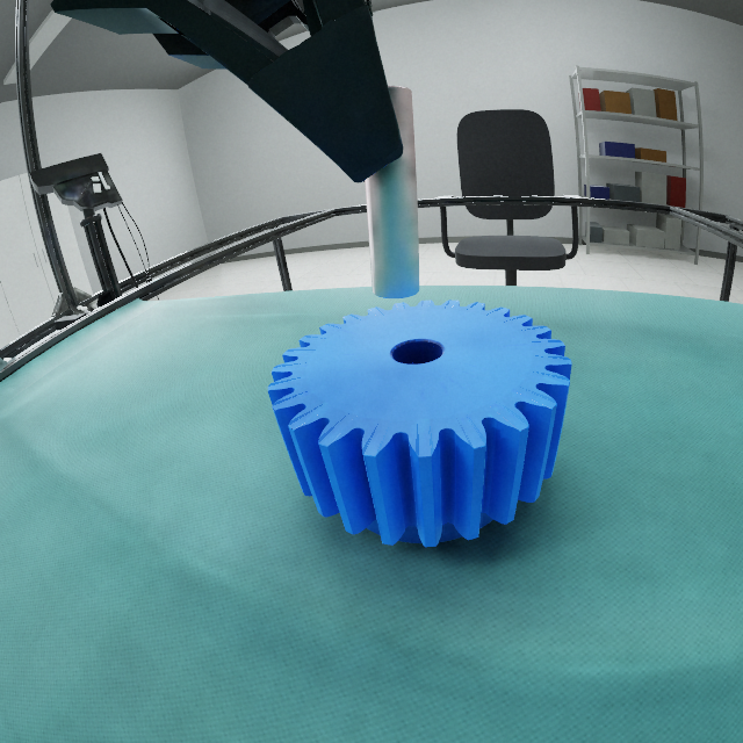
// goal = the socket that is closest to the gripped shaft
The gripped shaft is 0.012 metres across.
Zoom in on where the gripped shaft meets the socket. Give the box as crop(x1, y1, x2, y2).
crop(280, 100, 570, 390)
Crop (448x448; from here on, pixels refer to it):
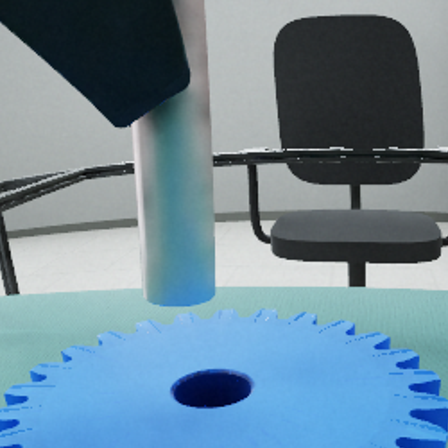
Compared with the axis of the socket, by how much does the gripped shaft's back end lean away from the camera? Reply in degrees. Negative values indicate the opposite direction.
-1
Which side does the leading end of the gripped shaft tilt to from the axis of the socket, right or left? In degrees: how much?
5° left
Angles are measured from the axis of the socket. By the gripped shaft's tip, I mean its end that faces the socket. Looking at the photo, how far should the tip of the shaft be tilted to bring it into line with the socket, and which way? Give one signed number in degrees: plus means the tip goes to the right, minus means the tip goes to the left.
5°
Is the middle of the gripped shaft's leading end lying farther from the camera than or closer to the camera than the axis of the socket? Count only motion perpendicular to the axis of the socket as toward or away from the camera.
Farther
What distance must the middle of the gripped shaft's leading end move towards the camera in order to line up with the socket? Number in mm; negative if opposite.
2.0
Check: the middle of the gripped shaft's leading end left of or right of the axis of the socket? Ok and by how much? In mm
3.8 mm left
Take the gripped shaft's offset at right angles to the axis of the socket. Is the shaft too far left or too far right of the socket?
left
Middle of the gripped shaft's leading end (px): (179, 295)
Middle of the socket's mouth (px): (212, 387)
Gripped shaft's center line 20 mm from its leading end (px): (173, 174)
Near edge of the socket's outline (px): (214, 406)
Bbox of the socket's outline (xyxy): [173, 370, 251, 406]
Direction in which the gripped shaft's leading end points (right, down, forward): [0.06, 0.86, 0.51]
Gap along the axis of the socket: 16.4 mm
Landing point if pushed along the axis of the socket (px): (190, 384)
